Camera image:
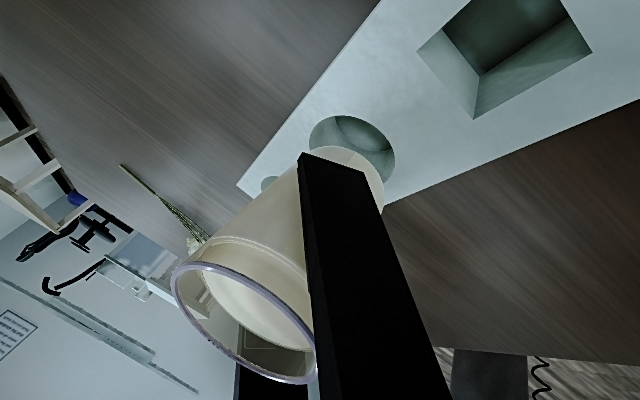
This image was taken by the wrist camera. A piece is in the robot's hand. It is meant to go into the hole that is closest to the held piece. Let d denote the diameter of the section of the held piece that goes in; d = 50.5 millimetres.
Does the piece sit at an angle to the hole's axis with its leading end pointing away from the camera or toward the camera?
away
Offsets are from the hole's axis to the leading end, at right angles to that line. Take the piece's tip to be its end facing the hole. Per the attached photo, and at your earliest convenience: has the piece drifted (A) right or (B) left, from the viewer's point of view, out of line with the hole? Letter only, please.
A
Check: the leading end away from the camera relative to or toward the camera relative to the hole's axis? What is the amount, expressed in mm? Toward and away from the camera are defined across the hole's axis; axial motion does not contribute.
away, 3.3 mm
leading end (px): (337, 189)
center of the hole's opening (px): (349, 156)
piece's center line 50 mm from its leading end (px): (294, 252)
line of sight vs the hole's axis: 44 degrees
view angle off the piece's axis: 36 degrees
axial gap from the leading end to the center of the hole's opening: 22.4 mm
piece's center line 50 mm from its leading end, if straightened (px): (293, 270)
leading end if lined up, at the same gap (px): (334, 182)
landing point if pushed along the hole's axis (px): (352, 162)
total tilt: 15 degrees
